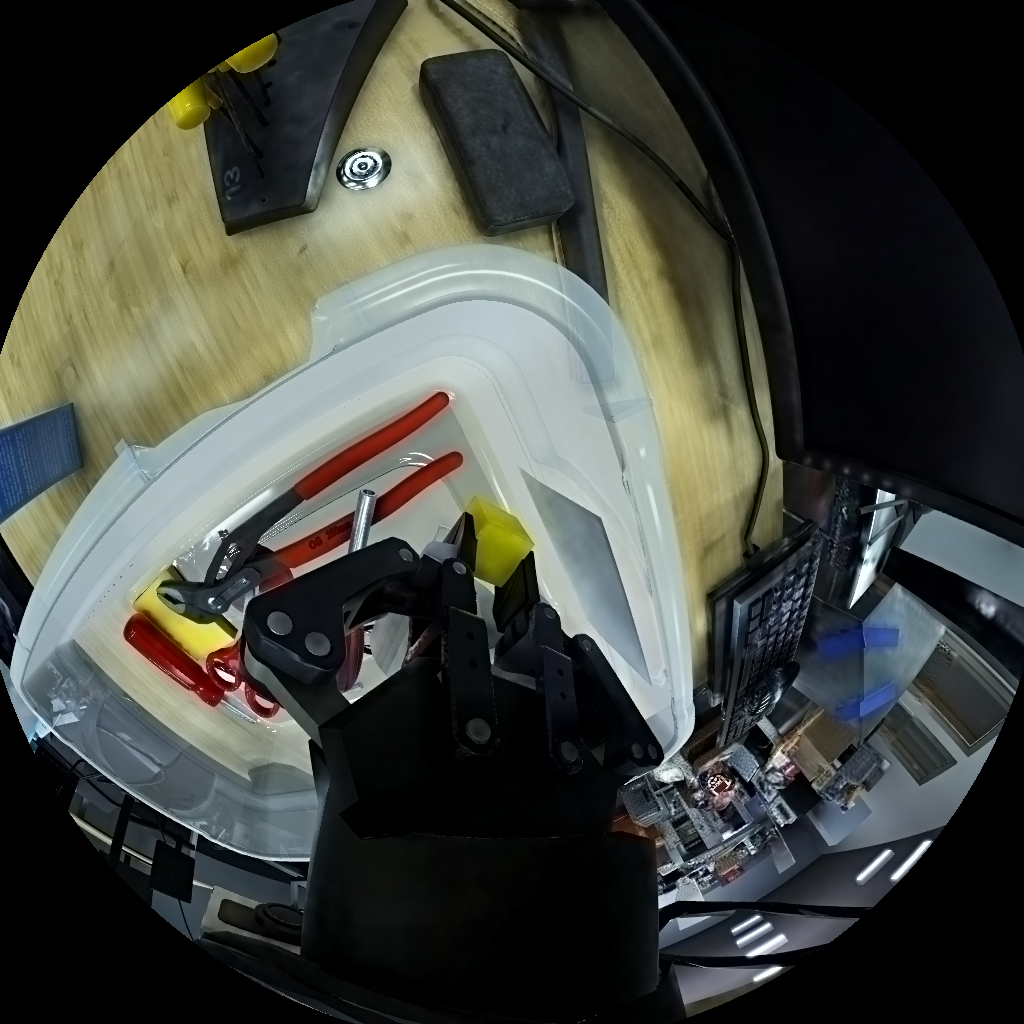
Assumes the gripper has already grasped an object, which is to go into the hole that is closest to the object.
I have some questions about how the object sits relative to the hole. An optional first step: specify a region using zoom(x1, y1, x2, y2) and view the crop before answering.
zoom(360, 470, 560, 670)
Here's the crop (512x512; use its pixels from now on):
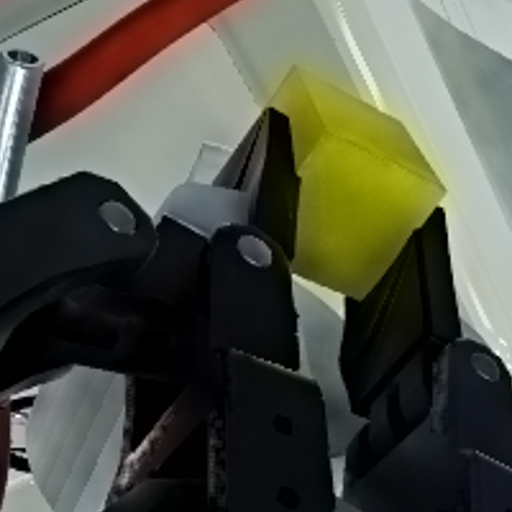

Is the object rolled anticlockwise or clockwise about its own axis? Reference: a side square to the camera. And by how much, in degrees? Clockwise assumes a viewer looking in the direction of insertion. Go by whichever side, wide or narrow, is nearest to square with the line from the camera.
29° anticlockwise

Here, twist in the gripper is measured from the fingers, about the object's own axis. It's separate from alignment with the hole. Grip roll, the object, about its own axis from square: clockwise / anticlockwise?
anticlockwise

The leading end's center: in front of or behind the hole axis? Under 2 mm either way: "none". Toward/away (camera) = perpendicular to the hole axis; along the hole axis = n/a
behind

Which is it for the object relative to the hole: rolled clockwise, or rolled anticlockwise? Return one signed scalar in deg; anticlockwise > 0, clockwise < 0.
+7

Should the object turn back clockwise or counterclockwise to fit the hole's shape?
clockwise

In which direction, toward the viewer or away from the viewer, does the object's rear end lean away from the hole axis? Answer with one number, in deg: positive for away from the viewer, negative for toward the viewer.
+3

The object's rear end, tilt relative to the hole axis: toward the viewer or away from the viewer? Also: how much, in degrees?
3° away

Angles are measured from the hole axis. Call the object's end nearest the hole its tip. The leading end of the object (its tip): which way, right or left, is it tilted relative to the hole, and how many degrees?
Left, 6°
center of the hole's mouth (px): (241, 336)
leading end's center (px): (289, 237)
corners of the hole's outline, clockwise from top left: (174, 271), (299, 314), (316, 404), (173, 360)
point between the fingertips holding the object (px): (322, 200)
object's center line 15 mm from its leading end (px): (336, 171)
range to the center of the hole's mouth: 17.0 cm
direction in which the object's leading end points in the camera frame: [-0.57, 0.79, 0.22]
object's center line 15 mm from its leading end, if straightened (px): (327, 168)
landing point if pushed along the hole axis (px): (247, 314)
